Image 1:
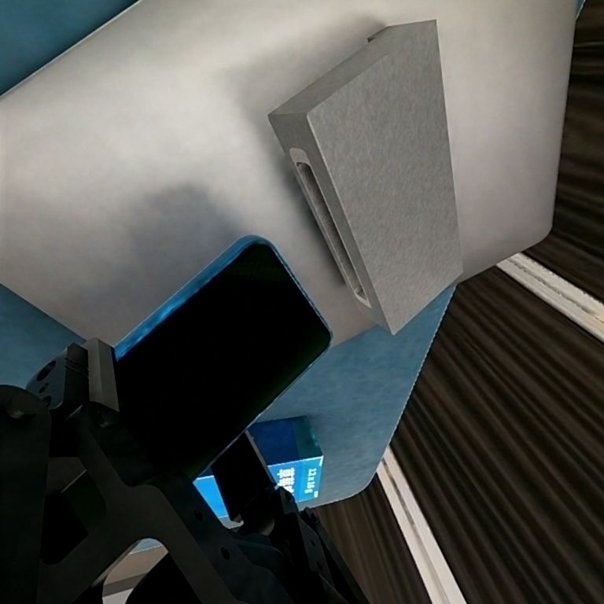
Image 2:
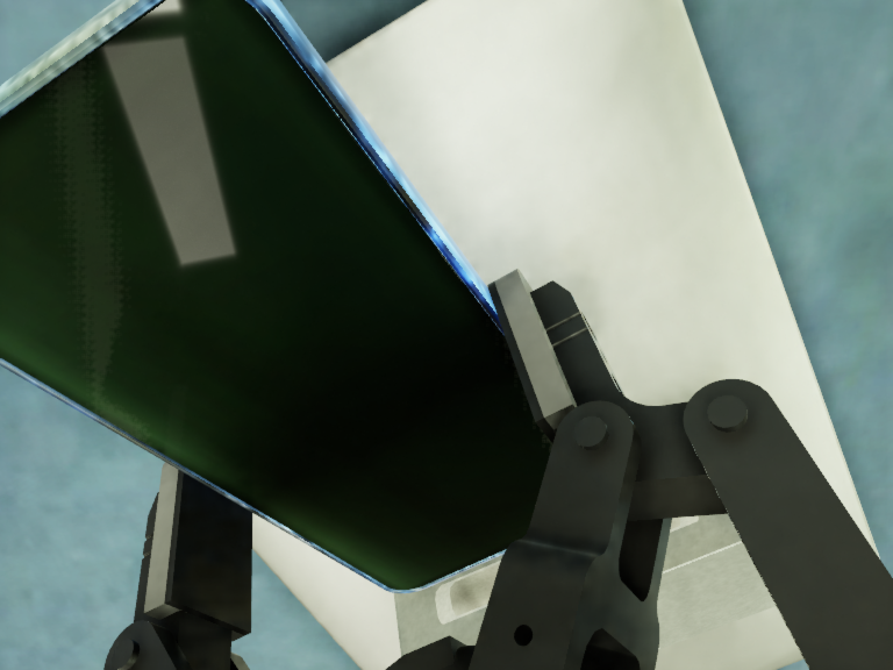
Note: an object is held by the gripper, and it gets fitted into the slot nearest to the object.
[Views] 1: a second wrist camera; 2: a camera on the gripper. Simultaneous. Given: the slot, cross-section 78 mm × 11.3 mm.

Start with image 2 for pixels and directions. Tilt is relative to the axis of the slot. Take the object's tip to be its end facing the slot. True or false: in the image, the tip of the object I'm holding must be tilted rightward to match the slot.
False

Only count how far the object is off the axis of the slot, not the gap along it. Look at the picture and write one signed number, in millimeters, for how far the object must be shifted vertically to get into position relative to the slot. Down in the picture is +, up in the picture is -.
-3.6 mm

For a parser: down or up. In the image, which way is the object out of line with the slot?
down

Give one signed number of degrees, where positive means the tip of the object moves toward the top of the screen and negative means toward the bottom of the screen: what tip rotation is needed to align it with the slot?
-3

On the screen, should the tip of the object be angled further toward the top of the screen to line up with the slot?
No

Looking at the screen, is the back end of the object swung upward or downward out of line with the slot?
downward

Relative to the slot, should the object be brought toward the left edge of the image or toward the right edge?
It should be brought toward the right edge.
